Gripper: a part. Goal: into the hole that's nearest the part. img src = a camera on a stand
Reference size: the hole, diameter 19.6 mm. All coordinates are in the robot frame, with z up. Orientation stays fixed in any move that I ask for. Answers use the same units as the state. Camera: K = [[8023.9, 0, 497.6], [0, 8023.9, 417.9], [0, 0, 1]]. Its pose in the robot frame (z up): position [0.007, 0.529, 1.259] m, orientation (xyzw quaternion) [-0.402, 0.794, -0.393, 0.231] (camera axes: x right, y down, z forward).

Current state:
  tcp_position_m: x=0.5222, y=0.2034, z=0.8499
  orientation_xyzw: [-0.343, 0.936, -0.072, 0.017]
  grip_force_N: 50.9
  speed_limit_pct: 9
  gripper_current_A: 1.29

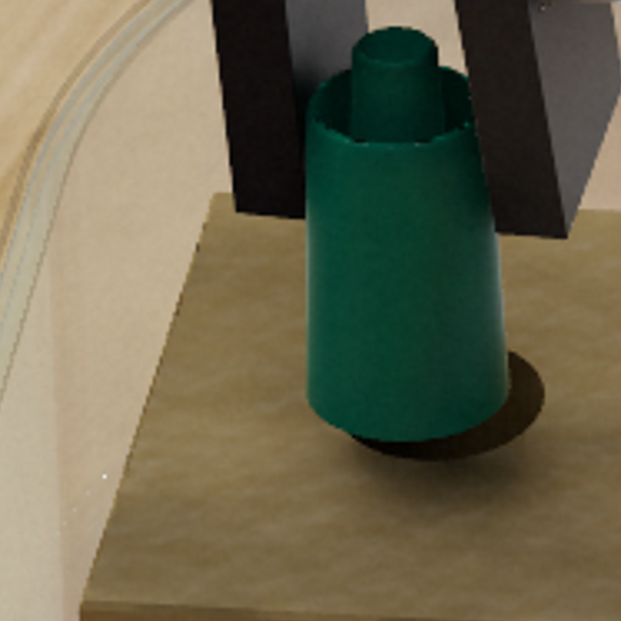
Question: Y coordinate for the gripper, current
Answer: 0.2034 m
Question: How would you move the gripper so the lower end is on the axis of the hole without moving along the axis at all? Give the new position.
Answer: x=0.5274, y=0.1968, z=0.8499
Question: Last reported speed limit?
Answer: 9%
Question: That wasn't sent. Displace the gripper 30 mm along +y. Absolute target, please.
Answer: x=0.5222, y=0.2334, z=0.8499
